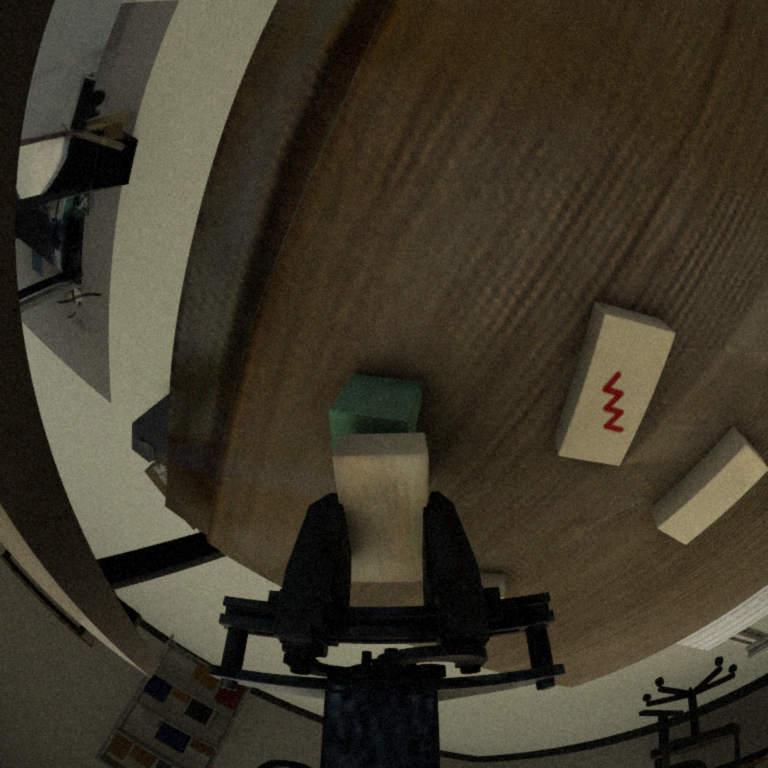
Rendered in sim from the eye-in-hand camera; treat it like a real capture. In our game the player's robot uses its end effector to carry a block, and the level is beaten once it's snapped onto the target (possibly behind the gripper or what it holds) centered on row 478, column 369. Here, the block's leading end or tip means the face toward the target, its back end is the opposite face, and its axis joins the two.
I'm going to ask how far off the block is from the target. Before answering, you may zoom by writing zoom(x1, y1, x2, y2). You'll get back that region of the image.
zoom(300, 350, 520, 570)
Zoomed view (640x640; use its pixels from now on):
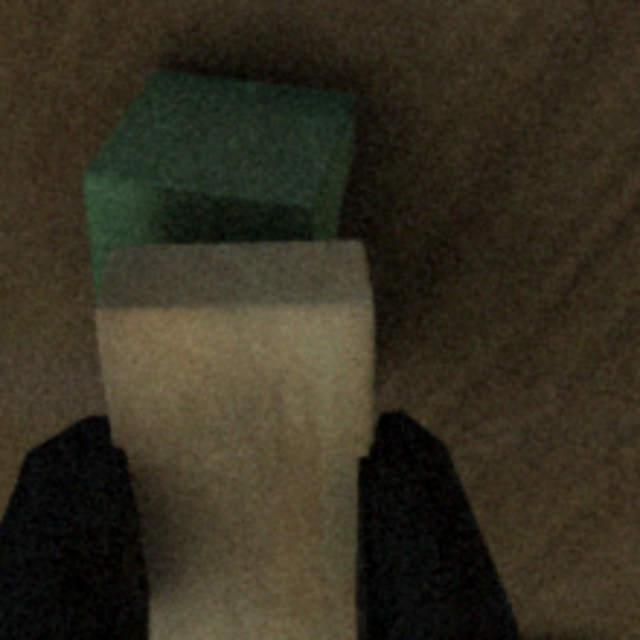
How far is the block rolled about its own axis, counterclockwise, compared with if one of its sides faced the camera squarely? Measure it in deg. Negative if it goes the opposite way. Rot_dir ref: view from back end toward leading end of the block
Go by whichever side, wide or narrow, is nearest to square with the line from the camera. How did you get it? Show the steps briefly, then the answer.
Across its leading end, its midline runs from (135, 445) to (368, 439)
Square to the camera, that would run from (135, 439) to (367, 445)
So it's rolled about 4° counterclockwise
=> 4
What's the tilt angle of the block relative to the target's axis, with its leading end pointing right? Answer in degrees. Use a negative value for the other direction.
-11
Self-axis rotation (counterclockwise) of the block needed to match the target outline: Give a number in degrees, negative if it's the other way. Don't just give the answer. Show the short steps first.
Across its leading end, its midline runs from (135, 445) to (368, 439)
Matched to the target, that would run from (135, 439) to (367, 445)
So it's rolled about 4° counterclockwise
=> -4
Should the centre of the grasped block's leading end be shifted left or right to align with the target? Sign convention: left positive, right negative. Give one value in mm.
9.6
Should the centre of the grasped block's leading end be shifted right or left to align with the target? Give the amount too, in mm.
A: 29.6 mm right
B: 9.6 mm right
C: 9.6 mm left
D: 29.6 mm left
C
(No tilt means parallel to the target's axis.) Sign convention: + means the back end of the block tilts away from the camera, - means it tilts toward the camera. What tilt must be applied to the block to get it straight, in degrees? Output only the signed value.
+12
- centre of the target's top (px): (202, 372)
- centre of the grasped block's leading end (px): (251, 443)
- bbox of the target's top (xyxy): [77, 172, 318, 530]
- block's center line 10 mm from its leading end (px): (249, 493)
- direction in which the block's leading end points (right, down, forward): [0.02, -0.35, 0.94]
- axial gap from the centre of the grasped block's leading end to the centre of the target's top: 11.0 mm
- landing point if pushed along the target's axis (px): (271, 387)
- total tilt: 16 degrees
